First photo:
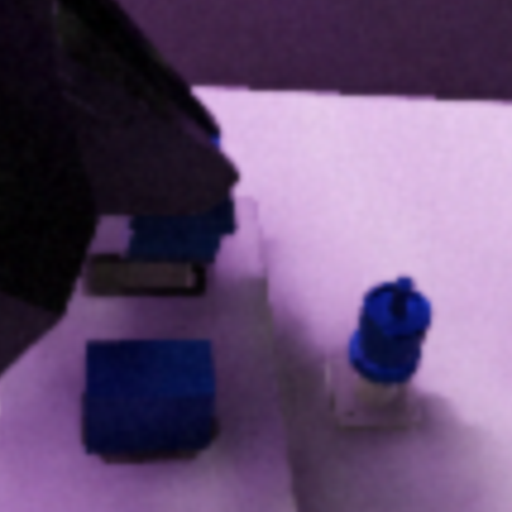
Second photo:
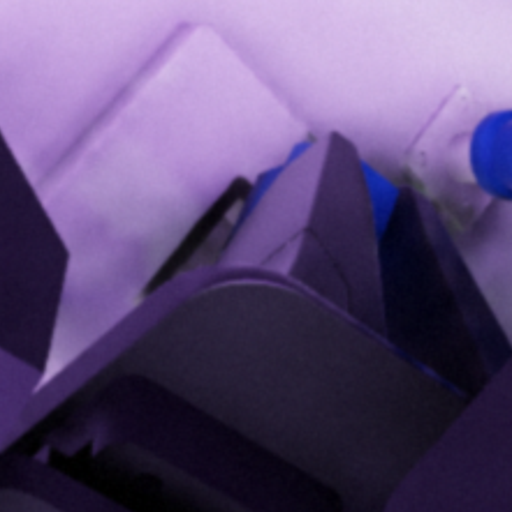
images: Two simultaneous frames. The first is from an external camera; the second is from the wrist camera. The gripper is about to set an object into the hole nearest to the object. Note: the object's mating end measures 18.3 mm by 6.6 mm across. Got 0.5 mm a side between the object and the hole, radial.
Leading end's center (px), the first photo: [166, 252]
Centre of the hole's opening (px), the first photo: [143, 274]
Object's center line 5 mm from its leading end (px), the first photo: [172, 234]
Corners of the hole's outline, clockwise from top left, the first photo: [93, 260], [192, 261], [193, 287], [93, 288]
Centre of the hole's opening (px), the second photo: [215, 264]
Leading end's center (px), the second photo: [251, 238]
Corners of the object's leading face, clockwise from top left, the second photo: [258, 172], [292, 198], [243, 306], [206, 281]
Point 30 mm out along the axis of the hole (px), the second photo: [329, 272]
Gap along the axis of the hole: 5.7 mm
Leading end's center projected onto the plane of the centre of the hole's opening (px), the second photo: [231, 238]
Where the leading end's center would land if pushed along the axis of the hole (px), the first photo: [165, 272]

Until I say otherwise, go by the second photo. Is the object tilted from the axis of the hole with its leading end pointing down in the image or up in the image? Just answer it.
Down

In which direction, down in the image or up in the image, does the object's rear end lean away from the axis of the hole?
Up

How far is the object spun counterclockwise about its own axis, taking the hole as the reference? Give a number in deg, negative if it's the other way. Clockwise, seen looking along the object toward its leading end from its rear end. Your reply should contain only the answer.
9

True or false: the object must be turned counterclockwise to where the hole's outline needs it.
False

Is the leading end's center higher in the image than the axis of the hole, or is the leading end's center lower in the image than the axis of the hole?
Higher

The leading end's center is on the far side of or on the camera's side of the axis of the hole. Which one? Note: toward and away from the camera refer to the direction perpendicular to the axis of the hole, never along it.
Far side

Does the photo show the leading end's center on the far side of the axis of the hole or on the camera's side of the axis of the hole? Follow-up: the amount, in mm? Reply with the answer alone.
2.2 mm to the far side

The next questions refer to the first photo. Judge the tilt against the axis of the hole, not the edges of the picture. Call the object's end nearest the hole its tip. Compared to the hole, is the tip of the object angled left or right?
Left.

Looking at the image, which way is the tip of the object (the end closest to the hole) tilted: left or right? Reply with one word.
left
